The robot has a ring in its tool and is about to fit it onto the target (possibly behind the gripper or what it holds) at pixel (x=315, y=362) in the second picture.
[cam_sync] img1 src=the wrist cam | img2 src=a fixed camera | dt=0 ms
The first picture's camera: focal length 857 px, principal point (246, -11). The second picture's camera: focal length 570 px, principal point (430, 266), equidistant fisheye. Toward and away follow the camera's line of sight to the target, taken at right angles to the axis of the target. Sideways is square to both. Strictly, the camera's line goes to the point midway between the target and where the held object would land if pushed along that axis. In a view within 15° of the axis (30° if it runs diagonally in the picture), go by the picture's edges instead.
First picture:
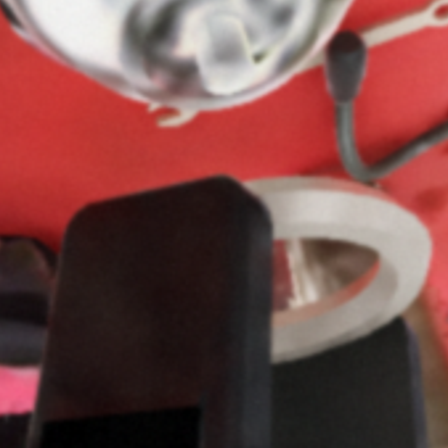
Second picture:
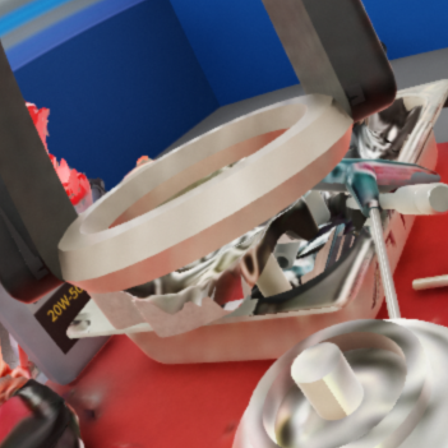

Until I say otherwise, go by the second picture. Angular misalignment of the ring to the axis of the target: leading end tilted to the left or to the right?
Left
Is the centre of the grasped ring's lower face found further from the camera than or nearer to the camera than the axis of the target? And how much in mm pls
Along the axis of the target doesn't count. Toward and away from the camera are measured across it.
2.8 mm further
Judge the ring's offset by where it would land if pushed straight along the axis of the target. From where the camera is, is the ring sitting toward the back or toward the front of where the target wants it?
back
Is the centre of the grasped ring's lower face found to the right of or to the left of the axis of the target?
Left
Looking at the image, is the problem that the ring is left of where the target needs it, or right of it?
It's left of it.
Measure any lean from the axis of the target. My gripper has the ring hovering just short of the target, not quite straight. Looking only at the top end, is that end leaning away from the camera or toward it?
Away from the camera.
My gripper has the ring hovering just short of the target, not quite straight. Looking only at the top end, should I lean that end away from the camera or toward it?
Toward the camera.
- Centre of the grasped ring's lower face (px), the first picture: (260, 261)
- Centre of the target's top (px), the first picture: (229, 76)
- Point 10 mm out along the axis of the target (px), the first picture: (244, 132)
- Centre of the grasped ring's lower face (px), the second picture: (210, 200)
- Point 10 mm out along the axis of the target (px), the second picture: (283, 311)
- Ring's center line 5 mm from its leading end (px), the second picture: (192, 165)
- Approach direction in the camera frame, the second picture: [0.32, 0.77, 0.55]
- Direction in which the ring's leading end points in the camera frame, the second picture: [0.33, 0.81, 0.48]
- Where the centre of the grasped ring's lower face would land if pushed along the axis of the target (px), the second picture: (304, 355)
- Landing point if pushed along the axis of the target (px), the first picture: (216, 88)
